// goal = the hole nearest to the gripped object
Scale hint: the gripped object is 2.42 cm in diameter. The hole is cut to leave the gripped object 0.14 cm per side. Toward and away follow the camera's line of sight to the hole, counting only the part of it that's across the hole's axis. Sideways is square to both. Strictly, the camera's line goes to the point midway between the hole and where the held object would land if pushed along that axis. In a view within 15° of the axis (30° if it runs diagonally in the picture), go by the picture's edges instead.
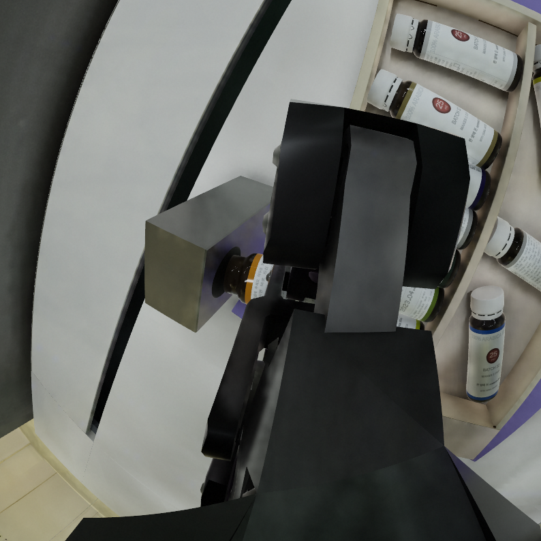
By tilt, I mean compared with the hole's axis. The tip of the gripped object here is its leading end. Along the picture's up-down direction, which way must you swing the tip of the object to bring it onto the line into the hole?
Upward
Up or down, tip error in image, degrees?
Down 11°
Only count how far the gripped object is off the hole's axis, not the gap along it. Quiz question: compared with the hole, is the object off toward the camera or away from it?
Toward it
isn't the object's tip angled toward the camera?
yes
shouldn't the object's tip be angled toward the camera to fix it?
no
